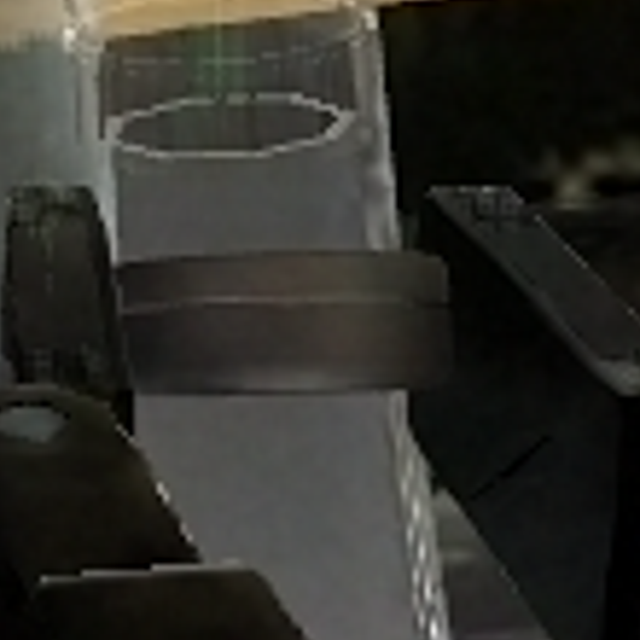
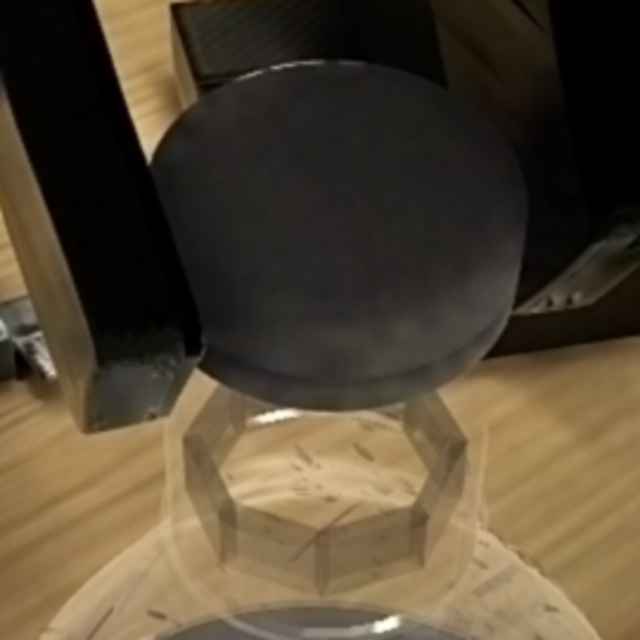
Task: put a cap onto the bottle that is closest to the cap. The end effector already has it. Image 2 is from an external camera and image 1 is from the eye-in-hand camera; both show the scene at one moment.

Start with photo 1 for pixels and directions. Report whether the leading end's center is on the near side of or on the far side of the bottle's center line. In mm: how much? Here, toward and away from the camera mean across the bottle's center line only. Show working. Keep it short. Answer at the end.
Photo 1: leading end at (269, 264), bottle at (225, 128)
Photo 2: leading end at (327, 274), bottle at (324, 438)
Let g be the gap along the axis, d the offset away from photo 1's camera, and s the offset to the right in photo 1
s ≈ 2.5 mm
In photo 1 it looks 10.6 mm out along the axis: 0.97 g + 0.24 d = 10.6
In photo 2 it looks 11.7 mm out along the axis: 0.71 g - 0.6 d + 0.37 s = 11.7
Solving: g = 11.9 mm, d = -3.9 mm
Answer: 3.9 mm to the near side

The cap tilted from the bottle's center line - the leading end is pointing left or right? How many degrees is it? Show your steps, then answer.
Leading end at (269, 264)
10 mm back along its center line: (278, 398)
If it were straight, that would be at (280, 396)
The difference has a component of 2.5 px left
At about 13.42 px/mm, that's 2.5 / 13.42 = 0.2 mm
Its rear end leans asin(0.2 / 10) = 1° that way, so its leading end points right
Answer: 1 deg right

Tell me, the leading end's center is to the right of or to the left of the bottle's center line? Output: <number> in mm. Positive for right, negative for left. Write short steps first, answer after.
Leading end at (269, 264), bottle at (225, 128)
Gap along the axis ≈ 11.9 mm
Pushed straight on, it lands at (255, 114)
Its miss has a component of 31.3 px right
Scale that way ≈ 12.64 px/mm
Offset = 31.3 / 12.64 = 2.5 mm
Answer: 2.5

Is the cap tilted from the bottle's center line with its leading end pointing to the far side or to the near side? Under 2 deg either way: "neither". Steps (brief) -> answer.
If it were straight, the cap would be seen about 80° from end-on
It's seen about 86° from end-on
Its rear end leans 86 - 80 = 6° to the far side, so its leading end points to the near side
Answer: Near side
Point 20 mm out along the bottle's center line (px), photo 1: (246, 379)
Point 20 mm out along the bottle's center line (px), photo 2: (328, 225)
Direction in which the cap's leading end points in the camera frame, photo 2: [0.03, 0.58, 0.81]
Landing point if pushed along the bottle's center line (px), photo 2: (325, 396)
